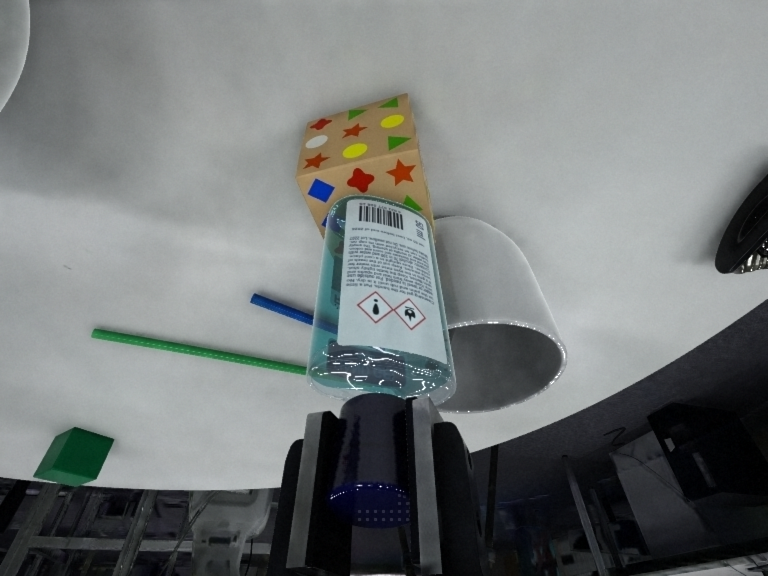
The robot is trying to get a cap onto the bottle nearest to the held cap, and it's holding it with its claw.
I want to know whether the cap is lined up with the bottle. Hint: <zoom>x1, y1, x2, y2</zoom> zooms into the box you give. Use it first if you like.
<zoom>260, 310, 490, 540</zoom>
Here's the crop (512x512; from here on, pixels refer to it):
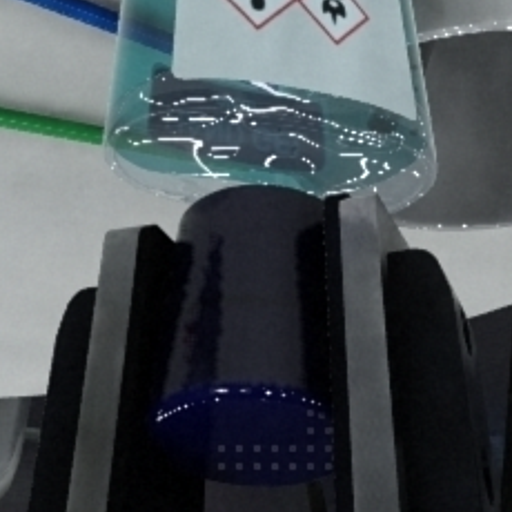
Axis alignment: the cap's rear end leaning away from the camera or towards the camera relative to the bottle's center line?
towards
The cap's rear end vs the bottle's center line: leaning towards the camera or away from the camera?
towards
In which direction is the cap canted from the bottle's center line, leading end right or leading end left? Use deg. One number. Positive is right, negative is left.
4
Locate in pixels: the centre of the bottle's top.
[275, 197]
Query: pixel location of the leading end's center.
[264, 237]
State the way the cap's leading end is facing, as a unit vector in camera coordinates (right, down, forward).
[0.05, -0.61, 0.79]
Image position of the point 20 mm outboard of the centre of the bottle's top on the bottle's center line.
[278, 345]
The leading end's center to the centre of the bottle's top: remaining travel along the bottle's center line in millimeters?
6.0 mm
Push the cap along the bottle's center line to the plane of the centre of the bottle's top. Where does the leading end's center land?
[264, 196]
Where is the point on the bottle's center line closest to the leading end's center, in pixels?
[276, 238]
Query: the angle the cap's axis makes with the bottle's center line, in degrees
10°
